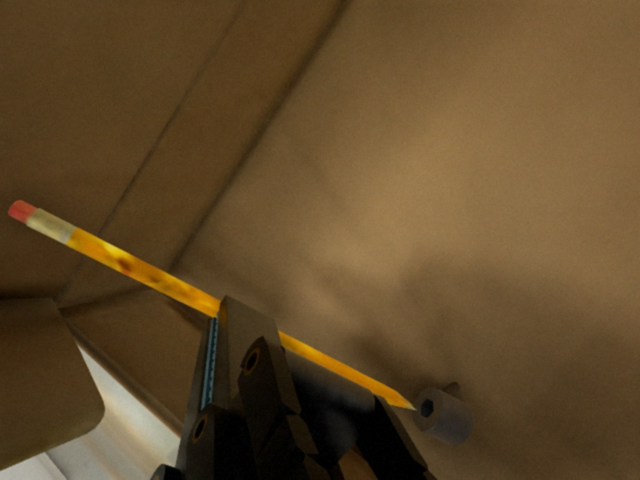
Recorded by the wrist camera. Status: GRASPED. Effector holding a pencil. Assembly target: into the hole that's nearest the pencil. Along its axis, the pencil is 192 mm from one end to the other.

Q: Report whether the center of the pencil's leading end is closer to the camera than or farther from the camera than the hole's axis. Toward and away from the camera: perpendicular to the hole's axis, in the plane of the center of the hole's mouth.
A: farther
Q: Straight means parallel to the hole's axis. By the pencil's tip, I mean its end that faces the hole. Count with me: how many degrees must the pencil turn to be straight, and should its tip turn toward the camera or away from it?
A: 6.9 degrees, toward the camera.
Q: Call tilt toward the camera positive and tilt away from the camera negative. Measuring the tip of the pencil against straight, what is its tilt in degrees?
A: -6.9°
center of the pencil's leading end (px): x=417, y=409
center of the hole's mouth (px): x=427, y=408
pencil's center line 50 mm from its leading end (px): x=343, y=372
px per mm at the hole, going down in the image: 2.0
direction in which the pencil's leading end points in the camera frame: [0.78, 0.51, 0.37]
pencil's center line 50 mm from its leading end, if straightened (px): x=337, y=369
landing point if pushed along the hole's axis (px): x=421, y=411
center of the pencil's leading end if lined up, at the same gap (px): x=422, y=405
